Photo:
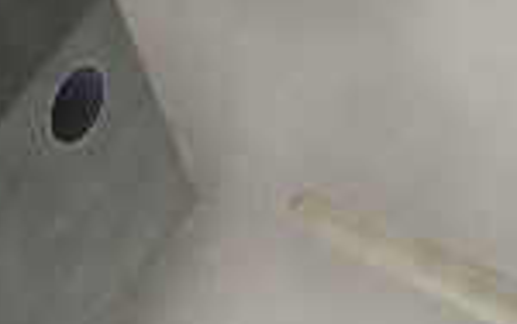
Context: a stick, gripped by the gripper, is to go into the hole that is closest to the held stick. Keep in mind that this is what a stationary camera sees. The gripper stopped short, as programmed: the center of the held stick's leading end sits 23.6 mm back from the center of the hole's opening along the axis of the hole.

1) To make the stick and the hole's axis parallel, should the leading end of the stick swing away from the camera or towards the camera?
towards
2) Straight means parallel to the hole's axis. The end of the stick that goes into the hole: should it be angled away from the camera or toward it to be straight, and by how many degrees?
Toward the camera, 7.3°
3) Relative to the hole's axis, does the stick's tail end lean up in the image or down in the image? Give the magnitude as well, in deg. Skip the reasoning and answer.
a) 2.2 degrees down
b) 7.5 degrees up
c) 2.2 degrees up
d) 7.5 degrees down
a
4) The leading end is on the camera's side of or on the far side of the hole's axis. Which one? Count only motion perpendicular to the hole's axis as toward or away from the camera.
far side
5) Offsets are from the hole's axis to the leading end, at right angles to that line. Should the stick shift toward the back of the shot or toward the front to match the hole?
Toward the front
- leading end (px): (297, 204)
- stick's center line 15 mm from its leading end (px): (432, 268)
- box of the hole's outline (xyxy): [50, 64, 104, 144]
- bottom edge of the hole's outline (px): (61, 143)
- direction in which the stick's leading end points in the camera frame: [-0.73, -0.30, 0.61]
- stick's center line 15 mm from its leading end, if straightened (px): (440, 264)
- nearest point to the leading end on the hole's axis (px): (273, 185)
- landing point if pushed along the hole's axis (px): (110, 126)
